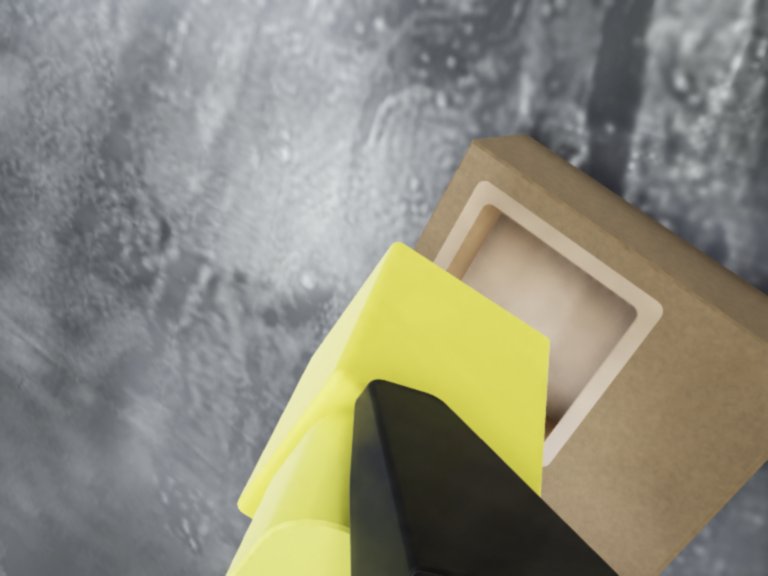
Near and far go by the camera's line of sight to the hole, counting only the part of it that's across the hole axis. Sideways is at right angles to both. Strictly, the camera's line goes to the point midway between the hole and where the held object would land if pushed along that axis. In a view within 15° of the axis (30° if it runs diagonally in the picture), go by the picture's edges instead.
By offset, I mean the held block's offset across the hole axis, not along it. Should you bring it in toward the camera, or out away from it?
In toward the camera

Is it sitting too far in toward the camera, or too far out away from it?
Too far out away from it

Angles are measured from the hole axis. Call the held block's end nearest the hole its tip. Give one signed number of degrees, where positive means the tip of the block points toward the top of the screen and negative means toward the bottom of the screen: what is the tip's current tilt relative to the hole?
24

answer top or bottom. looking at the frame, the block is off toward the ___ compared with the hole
top

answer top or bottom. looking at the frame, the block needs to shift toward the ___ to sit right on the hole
bottom

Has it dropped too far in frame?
No

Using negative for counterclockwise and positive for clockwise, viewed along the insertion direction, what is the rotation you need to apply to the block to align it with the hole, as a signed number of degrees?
-7°

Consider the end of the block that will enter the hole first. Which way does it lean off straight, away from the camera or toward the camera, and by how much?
Away from the camera, 7°

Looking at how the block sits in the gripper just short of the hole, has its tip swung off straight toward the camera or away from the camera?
Its tip has swung 7° away from the camera.

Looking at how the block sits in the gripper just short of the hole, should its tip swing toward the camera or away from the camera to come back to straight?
Its tip should swing 7° toward the camera.
